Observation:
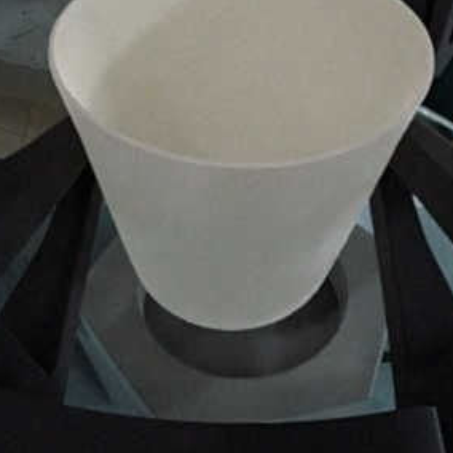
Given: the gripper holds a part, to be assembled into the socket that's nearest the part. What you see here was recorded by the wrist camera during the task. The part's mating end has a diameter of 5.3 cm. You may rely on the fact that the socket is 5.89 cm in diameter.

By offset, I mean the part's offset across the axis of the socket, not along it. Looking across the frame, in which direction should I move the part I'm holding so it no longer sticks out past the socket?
To the right.

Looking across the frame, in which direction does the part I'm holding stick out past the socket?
To the left.

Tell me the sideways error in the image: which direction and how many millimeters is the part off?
Left, 4.1 mm

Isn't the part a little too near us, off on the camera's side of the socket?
No

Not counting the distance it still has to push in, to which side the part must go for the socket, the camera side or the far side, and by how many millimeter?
To the camera side, 2.5 mm.

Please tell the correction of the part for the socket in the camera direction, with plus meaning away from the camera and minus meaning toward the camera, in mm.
-2.5 mm
